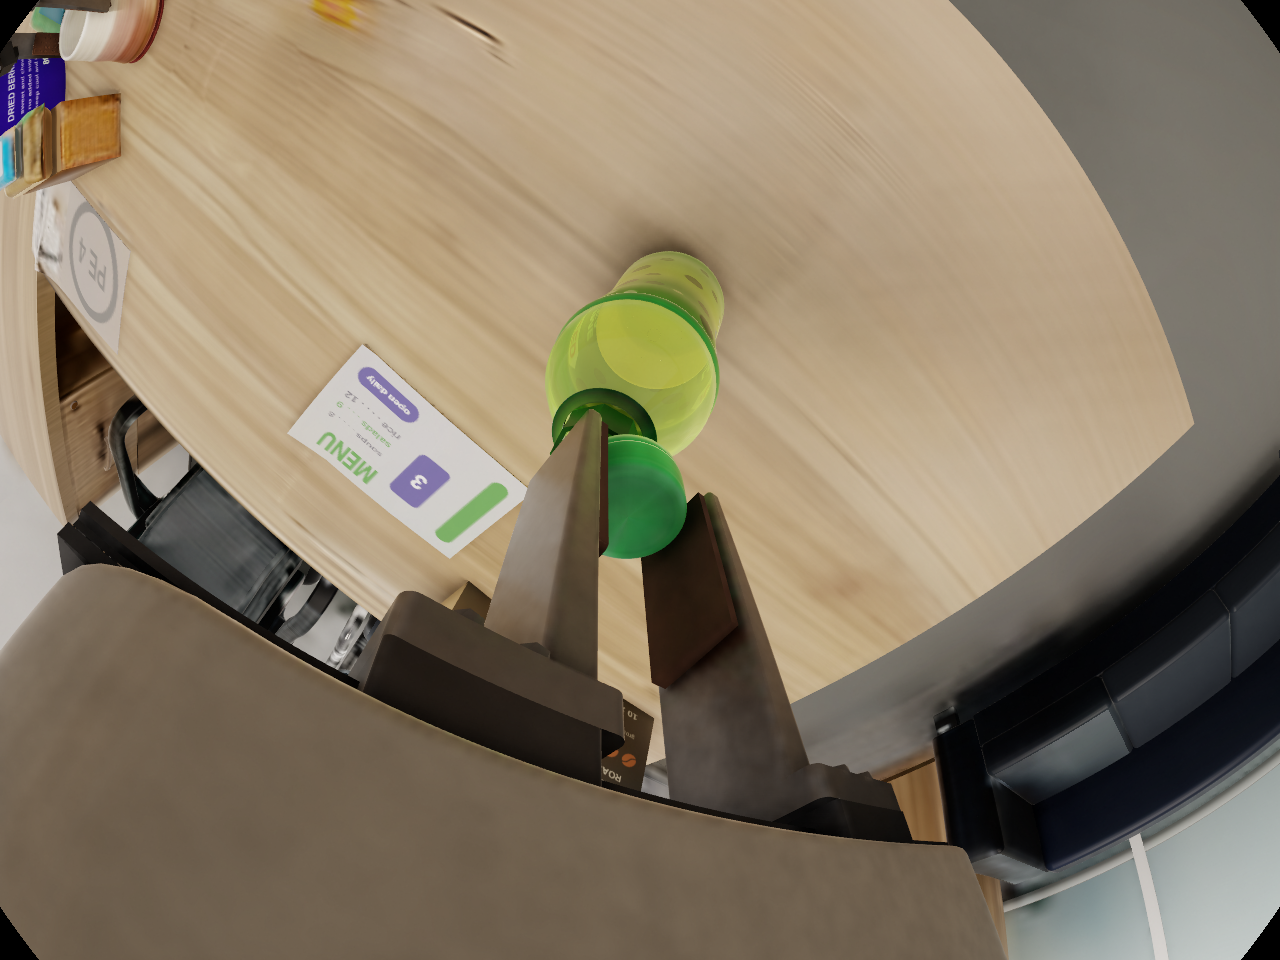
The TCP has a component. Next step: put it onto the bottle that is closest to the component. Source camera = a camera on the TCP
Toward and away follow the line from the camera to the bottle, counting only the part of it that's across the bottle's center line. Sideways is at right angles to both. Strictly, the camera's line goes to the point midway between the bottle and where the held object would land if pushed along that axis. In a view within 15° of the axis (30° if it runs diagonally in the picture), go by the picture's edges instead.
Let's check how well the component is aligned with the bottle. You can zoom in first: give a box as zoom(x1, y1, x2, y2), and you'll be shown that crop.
zoom(520, 350, 760, 590)
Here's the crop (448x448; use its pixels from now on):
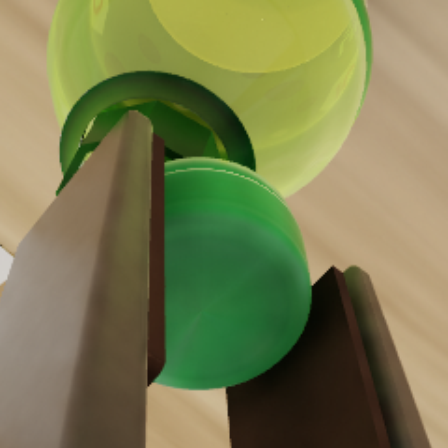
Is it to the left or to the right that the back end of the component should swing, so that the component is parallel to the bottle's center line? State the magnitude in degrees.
12° left
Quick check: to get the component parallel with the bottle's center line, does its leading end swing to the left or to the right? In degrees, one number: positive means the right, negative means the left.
+12
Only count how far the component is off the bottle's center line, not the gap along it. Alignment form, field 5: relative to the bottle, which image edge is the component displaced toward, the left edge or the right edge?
Right edge
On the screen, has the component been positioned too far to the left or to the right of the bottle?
It has been positioned too far to the right.
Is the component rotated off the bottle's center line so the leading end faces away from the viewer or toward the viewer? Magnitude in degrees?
5° away
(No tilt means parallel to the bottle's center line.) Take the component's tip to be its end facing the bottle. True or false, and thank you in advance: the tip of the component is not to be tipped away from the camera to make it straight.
True
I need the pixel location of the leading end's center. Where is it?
[196, 248]
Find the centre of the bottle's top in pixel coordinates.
[134, 206]
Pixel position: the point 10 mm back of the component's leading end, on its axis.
[200, 287]
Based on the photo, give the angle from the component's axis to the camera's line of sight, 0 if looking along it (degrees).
32
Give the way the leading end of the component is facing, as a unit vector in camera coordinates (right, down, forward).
[-0.06, -0.53, 0.85]
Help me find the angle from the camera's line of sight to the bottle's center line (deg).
33
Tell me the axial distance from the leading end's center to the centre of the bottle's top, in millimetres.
6.0
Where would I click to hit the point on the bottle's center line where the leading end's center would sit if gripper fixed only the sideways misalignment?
[124, 227]
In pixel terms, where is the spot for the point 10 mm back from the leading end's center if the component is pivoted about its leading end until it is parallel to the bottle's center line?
[183, 287]
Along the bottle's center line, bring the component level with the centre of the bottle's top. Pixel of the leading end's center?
[204, 226]
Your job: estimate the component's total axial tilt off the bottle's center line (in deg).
13
